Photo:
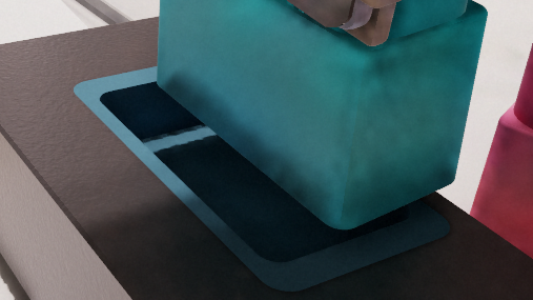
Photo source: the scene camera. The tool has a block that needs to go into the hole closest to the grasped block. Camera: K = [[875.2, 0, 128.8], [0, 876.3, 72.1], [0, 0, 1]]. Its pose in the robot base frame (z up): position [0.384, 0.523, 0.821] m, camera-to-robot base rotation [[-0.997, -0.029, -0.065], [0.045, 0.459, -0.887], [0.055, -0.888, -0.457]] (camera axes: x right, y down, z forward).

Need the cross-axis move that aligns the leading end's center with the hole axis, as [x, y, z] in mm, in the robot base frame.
[11.4, 3.6, 0.0]
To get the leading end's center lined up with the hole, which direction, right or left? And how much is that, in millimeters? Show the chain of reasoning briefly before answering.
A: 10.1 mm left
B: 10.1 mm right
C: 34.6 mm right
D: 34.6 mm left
Leading end at (292, 125), hole at (241, 149)
Gap along the axis ≈ 4.0 mm
Pushed straight in, it lands at (290, 141)
Its miss has a component of 47.3 px right
Scale that way ≈ 4.7 px/mm
Offset = 47.3 / 4.7 = 10.1 mm
So: A
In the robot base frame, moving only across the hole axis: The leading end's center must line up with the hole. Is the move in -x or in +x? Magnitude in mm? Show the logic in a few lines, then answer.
Move right ≈ -10.1 mm, along [-0.97, 0.26, 0.00]
Move away from the camera ≈ -6.4 mm, along [-0.26, -0.97, 0.00]
x: -10.1 × -0.97 + -6.4 × -0.26 = 11.5 mm
So: +x, 11.5 mm
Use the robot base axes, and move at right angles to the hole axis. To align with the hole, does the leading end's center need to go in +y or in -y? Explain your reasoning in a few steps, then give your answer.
Move right ≈ -10.1 mm, along [-0.97, 0.26, 0.00]
Move away from the camera ≈ -6.4 mm, along [-0.26, -0.97, 0.00]
y: -10.1 × 0.26 + -6.4 × -0.97 = 3.6 mm
So: +y
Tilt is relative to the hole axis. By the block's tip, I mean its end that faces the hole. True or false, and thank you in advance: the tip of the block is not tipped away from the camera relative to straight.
False
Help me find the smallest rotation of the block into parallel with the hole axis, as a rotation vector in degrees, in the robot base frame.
[3, -4, 0]
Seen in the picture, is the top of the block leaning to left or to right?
left
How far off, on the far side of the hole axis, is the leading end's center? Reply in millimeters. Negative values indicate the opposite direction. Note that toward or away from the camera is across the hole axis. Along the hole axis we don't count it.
6.4
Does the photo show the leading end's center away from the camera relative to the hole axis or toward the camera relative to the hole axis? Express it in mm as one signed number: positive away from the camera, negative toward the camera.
6.4
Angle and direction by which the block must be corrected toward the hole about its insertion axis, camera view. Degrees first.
2° clockwise
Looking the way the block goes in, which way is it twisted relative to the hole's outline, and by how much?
Counterclockwise, 2°
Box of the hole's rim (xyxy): [93, 67, 420, 267]
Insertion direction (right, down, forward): [-0.06, 0.89, 0.46]
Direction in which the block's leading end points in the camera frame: [0.00, 0.86, 0.50]
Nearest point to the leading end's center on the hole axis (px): (243, 133)
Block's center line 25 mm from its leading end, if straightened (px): (310, 19)
